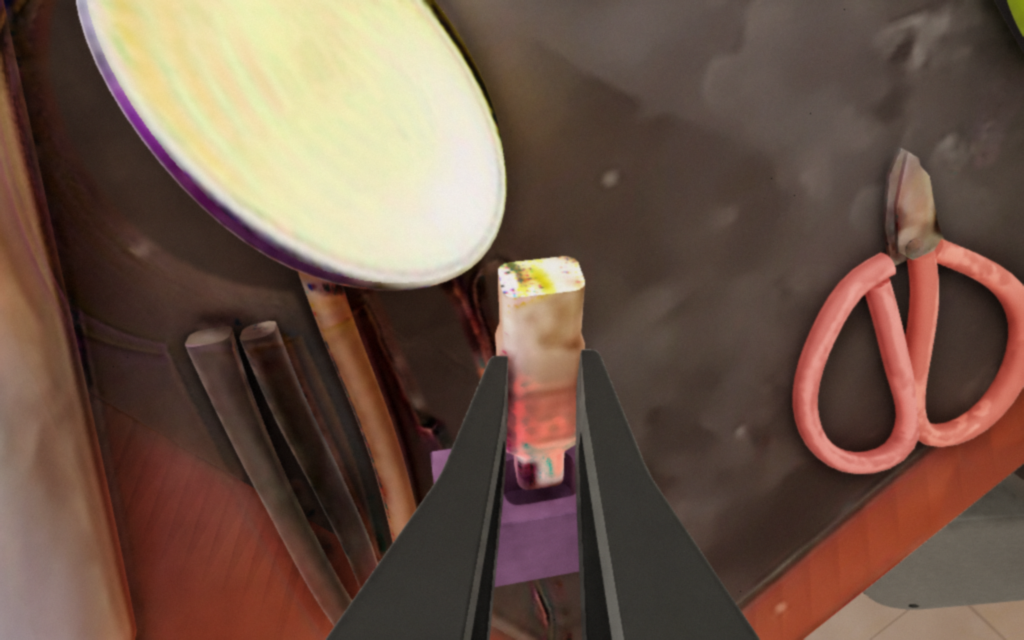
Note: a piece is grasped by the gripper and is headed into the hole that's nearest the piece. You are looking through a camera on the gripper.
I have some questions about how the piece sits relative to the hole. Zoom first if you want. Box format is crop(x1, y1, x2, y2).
crop(410, 320, 690, 600)
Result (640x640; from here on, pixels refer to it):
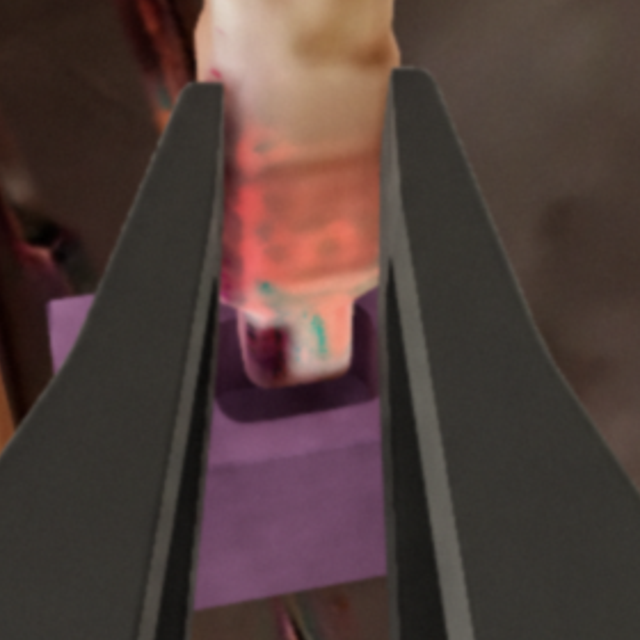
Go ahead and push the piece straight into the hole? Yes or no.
Yes. It's lined up and straight, so slide it straight in.
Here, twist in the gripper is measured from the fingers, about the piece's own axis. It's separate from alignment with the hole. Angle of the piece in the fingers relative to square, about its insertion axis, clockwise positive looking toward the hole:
-11°
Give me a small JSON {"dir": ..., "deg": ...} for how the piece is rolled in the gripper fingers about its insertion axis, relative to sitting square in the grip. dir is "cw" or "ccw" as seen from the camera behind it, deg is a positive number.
{"dir": "ccw", "deg": 11}
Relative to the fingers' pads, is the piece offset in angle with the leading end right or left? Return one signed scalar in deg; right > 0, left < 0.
+2
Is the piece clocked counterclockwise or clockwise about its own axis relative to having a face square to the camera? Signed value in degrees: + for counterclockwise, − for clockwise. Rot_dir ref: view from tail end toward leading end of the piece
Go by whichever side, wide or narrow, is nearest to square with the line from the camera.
+10
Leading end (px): [293, 344]
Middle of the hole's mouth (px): [295, 360]
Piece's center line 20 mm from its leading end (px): [293, 217]
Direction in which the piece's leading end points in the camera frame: [0.03, 0.75, 0.66]
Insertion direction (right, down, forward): [0.03, 0.75, 0.66]
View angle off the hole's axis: 36°
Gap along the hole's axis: 3 mm
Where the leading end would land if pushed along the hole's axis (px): [294, 361]
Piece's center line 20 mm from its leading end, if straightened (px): [292, 217]
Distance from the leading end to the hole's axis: 0 mm
